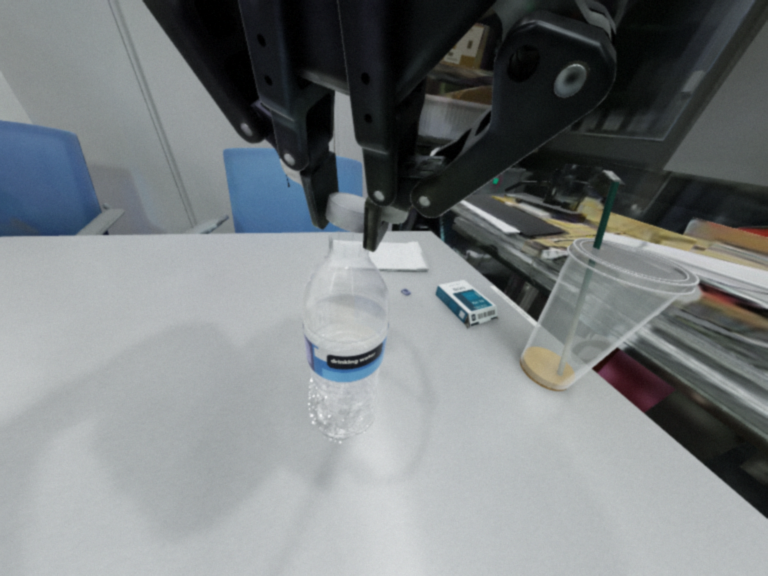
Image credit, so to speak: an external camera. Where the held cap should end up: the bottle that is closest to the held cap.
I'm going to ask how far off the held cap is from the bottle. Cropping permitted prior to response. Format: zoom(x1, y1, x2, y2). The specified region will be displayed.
zoom(300, 190, 400, 290)
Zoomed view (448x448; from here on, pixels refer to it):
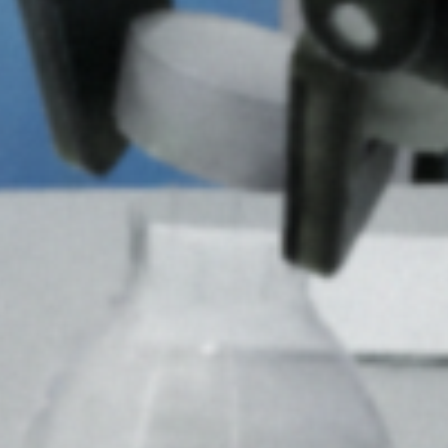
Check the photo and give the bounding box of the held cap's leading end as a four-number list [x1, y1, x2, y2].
[113, 95, 337, 198]
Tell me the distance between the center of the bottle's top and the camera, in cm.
14.6 cm
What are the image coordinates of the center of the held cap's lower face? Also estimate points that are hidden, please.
(228, 144)
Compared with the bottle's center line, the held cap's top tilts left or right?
Right
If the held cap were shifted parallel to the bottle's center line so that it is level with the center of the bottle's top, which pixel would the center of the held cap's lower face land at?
(226, 204)
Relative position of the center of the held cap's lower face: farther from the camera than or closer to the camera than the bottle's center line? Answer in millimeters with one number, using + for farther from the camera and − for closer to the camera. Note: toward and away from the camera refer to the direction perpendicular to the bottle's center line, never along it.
3.0
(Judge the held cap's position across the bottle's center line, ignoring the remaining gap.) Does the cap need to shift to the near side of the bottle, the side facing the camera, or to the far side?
near
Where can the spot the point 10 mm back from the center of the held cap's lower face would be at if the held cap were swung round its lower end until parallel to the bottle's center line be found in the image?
(230, 66)
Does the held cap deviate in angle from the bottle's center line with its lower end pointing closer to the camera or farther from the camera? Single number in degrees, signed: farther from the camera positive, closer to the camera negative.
2
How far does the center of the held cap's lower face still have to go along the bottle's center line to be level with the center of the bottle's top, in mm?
8.3 mm
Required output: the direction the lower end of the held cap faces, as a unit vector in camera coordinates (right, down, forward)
[-0.30, 0.78, 0.55]
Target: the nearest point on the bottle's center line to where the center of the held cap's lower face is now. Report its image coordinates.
(221, 151)
